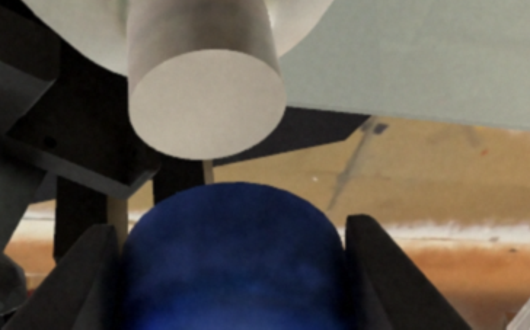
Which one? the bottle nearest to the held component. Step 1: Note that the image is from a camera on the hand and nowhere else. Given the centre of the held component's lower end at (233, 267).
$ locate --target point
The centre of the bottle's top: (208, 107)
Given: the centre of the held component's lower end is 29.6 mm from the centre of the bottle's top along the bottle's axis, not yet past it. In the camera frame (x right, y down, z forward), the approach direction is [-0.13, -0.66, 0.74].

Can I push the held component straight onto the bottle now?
Not yet. Tilt the held component's rear end 5° right and 11° away from the camera, pivoting on its leading end. Shift the held component 1.7 mm away from the camera. Then push it straight on.
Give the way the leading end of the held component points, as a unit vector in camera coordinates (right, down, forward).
[-0.04, -0.51, 0.86]
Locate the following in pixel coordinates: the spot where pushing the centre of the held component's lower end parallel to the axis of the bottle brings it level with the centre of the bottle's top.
(211, 99)
